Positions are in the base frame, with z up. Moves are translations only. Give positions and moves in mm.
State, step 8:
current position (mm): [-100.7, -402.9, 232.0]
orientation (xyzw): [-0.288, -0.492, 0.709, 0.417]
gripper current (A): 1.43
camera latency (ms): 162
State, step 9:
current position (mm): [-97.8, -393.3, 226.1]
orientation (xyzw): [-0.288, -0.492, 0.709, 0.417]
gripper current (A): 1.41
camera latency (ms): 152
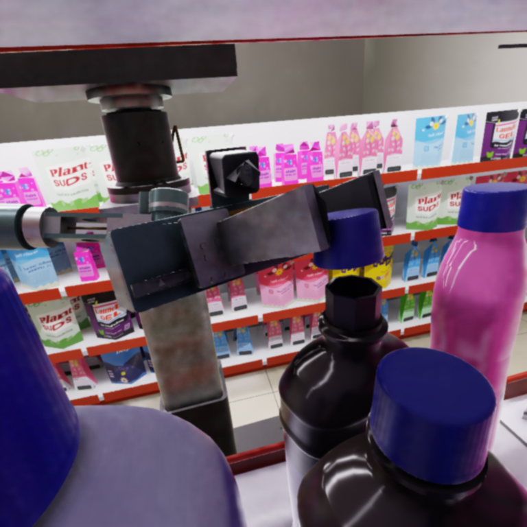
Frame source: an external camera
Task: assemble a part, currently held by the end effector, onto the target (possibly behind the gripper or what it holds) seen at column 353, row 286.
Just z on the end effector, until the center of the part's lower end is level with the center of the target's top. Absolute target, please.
[-97.8, -393.3, 214.6]
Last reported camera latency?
152 ms
